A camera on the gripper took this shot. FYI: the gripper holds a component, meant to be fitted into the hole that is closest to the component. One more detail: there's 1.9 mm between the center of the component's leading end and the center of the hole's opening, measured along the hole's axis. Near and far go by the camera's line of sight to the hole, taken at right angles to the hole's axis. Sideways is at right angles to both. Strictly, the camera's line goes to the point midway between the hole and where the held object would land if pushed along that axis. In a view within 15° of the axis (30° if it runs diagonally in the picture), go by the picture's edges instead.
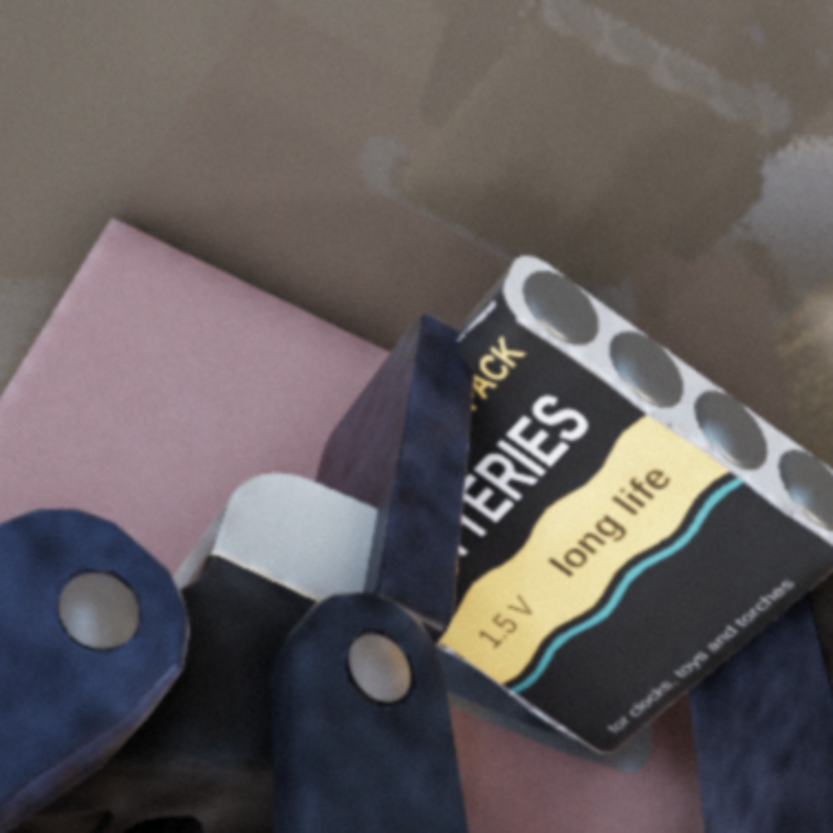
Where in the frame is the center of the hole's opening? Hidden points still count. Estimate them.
[448, 639]

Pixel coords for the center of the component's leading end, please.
[465, 621]

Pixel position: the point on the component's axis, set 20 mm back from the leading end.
[563, 524]

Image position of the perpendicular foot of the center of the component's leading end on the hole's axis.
[457, 630]

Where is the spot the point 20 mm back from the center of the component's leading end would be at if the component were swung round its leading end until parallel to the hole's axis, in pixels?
[558, 526]

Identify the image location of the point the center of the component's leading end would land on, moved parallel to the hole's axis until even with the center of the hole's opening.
[456, 630]

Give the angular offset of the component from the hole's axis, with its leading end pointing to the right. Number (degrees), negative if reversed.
-0.6

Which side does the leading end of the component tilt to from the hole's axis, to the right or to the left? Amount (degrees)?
left, 0.6 deg

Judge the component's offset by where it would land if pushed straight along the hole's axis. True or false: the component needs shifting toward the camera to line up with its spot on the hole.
True

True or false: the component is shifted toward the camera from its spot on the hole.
False

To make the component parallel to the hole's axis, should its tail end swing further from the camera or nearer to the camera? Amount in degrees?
nearer, 2.4 deg

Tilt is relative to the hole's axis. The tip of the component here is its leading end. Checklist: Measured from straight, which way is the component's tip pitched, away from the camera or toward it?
The tip is pitched 2.4° toward the camera.

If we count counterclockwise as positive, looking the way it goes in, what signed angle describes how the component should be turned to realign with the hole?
11.6°

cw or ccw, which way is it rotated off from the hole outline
cw

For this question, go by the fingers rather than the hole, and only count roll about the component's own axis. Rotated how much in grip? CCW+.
-9.5°

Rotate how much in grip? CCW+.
+9.5°
